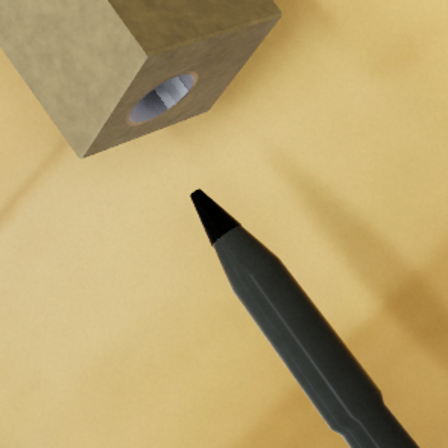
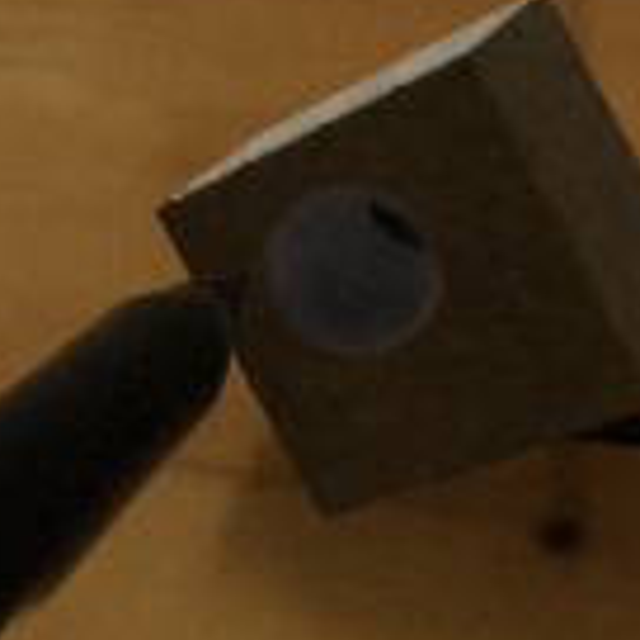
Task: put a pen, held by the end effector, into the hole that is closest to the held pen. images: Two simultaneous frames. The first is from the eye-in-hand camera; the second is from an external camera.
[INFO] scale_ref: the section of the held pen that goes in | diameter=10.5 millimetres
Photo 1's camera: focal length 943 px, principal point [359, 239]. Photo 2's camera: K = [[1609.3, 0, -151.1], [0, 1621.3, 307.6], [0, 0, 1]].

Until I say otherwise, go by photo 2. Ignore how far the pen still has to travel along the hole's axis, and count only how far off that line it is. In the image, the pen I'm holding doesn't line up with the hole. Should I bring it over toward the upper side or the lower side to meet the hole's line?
lower
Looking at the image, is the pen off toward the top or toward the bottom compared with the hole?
It's off toward the top of the image.
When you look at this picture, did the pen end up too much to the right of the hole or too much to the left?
left
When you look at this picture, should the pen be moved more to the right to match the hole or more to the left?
right
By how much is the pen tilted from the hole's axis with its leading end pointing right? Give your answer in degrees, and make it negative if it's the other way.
-1
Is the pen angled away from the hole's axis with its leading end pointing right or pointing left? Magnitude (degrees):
left, 1°
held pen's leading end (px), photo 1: [194, 192]
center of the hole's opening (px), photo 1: [162, 98]
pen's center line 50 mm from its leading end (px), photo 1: [364, 421]
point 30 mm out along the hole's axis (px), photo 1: [257, 231]
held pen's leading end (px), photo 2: [238, 282]
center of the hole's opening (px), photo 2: [349, 271]
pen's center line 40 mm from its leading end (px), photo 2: [22, 490]
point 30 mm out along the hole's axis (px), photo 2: [234, 391]
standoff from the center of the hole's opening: 18.2 mm
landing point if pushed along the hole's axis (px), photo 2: [307, 220]
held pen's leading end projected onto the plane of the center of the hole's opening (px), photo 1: [136, 110]
